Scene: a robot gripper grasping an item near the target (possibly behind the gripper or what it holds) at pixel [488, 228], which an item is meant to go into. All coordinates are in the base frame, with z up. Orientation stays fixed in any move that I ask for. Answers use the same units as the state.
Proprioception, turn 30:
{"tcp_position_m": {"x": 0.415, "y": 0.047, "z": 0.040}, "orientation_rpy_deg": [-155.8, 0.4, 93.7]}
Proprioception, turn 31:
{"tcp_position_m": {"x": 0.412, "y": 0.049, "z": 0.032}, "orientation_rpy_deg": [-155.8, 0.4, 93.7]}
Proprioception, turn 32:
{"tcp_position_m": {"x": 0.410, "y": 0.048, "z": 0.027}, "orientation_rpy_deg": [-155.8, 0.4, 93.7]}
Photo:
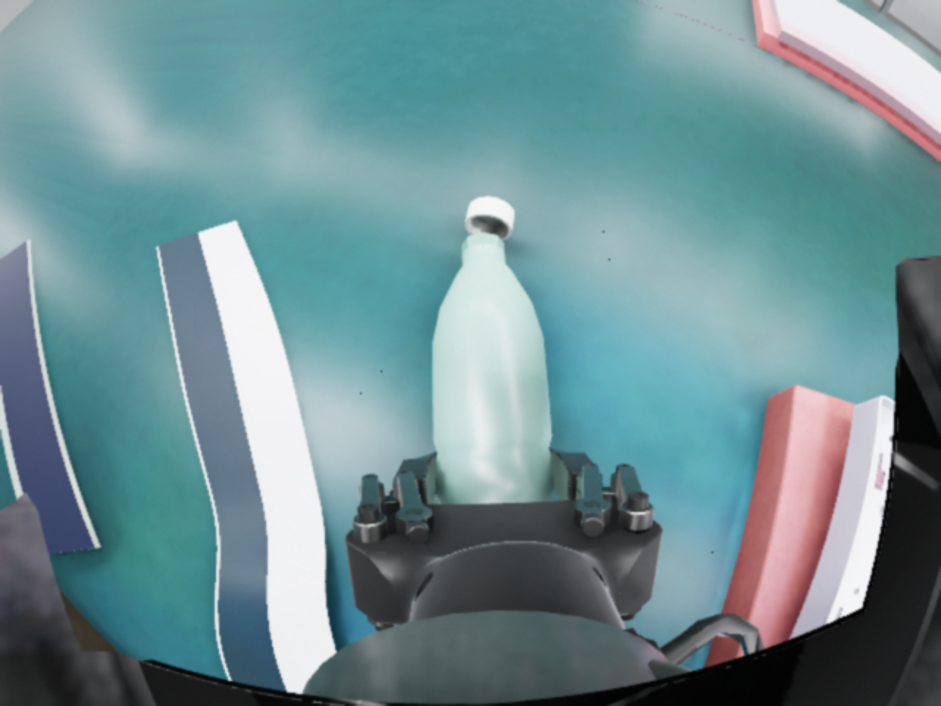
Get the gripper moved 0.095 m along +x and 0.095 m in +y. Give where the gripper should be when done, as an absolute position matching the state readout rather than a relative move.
{"x": 0.505, "y": 0.143, "z": 0.027}
